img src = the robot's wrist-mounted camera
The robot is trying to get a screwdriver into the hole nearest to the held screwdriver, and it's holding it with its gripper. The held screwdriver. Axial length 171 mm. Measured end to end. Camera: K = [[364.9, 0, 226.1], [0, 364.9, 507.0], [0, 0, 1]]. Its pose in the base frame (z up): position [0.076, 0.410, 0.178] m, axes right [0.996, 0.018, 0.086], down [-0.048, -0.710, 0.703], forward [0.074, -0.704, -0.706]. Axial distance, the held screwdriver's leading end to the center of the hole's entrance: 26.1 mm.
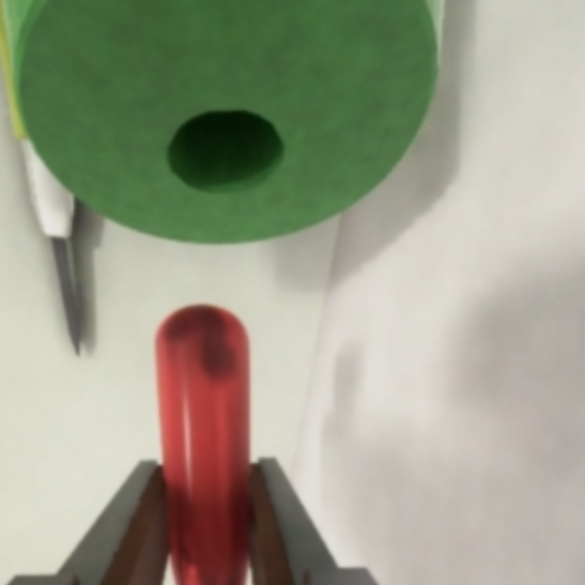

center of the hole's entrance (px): (225, 158)
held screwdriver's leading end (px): (201, 307)
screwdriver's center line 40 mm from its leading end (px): (208, 517)
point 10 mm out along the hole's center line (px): (227, 221)
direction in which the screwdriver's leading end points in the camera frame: [-0.02, -0.97, -0.23]
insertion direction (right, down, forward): [-0.03, -0.97, -0.23]
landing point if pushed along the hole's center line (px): (194, 136)
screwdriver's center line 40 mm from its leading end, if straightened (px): (210, 517)

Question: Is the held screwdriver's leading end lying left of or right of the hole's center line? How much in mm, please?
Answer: left, 5.3 mm

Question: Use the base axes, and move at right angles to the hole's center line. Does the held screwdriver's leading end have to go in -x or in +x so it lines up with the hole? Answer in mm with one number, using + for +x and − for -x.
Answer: 5.6

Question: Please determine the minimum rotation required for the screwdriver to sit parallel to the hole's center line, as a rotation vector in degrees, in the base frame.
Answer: [0, 0, 1]

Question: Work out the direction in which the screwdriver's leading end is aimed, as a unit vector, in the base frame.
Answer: [0.01, 0.85, -0.52]

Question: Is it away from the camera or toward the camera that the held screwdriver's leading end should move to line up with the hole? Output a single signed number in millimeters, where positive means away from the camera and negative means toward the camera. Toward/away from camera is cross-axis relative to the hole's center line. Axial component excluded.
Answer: 5.3

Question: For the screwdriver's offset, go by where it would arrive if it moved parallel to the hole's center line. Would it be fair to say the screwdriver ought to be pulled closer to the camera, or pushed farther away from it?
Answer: pushed

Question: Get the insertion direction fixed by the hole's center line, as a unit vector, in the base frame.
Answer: [0.00, 0.85, -0.53]
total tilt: 0.7°
